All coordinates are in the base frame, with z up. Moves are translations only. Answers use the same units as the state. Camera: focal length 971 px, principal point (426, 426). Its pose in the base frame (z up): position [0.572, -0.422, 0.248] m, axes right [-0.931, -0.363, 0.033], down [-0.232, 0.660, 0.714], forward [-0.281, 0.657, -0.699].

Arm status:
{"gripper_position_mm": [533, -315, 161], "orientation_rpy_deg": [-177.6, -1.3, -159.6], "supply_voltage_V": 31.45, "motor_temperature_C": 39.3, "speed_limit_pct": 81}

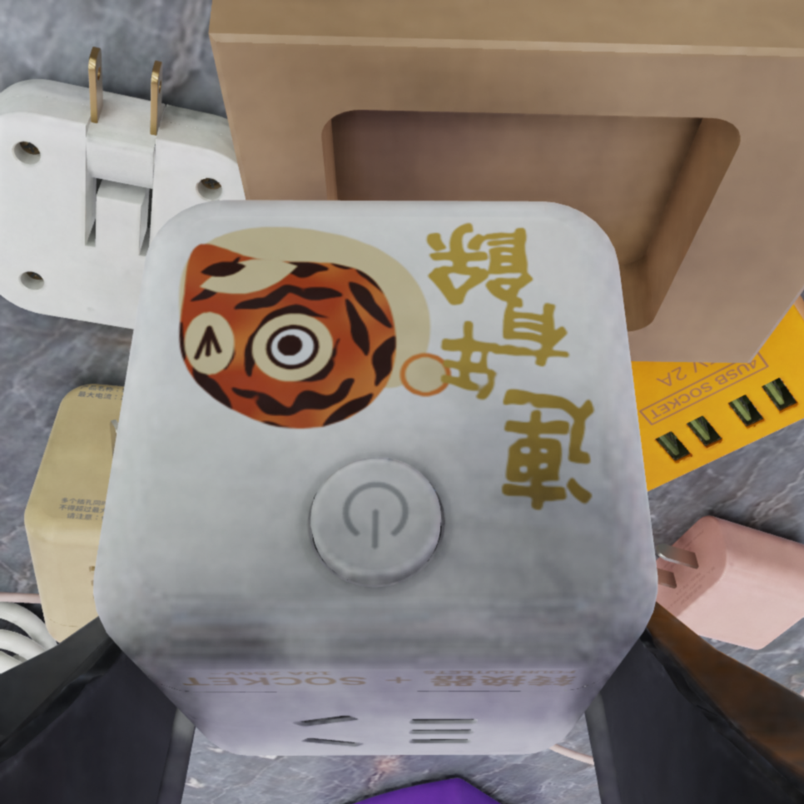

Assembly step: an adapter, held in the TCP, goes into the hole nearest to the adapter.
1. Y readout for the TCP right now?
-315
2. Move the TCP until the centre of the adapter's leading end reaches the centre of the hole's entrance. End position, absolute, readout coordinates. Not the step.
[511, -317, 134]
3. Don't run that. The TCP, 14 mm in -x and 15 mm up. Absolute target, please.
[519, -315, 176]
